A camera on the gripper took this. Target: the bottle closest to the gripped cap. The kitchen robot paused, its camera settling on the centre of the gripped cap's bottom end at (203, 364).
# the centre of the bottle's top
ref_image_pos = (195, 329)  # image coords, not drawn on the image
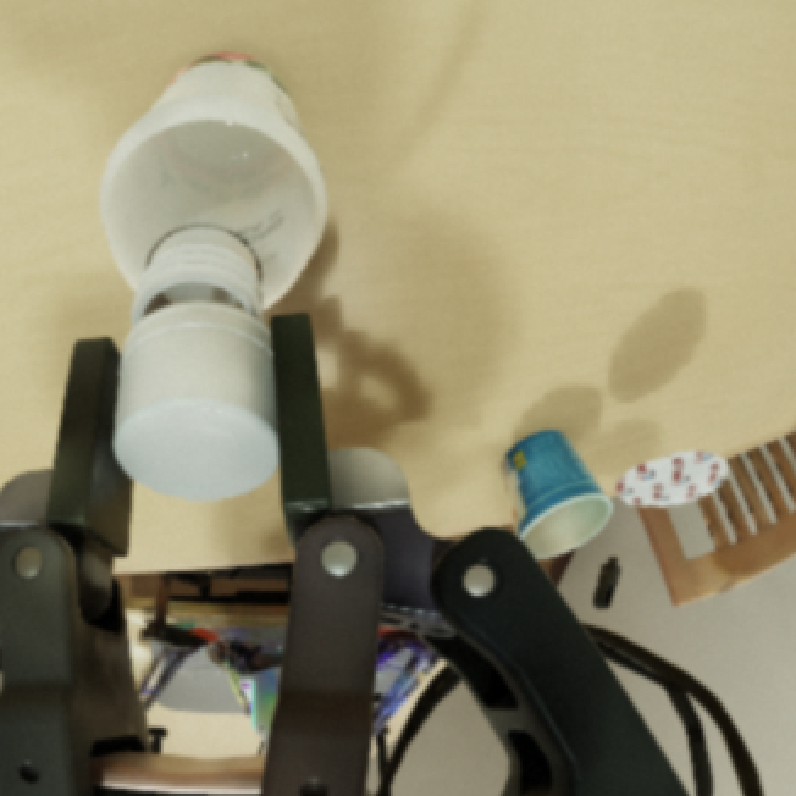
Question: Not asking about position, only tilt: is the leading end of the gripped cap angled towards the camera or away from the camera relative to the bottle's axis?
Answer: Towards
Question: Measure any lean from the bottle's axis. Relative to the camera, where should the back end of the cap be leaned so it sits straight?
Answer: Toward the camera
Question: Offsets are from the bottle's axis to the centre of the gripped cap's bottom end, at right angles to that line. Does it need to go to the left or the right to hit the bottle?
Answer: left
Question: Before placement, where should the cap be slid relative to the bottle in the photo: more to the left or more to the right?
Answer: It should be slid more to the left.
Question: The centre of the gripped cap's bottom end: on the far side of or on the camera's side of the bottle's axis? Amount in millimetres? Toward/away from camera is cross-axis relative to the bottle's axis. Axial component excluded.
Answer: Far side, 7 mm
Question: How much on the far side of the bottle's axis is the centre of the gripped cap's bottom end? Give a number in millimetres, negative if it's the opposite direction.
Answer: 7
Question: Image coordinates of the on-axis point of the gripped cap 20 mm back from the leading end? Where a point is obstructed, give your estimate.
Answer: (197, 444)
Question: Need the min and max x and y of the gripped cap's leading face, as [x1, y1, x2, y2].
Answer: [122, 299, 284, 416]
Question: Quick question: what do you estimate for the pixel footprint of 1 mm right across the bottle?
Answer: 5.1
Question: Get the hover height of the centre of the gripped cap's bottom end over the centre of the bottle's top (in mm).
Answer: 2 mm
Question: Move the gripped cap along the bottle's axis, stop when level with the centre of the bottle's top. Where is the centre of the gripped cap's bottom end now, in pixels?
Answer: (203, 357)
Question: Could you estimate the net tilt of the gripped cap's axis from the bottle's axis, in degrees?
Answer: 6°
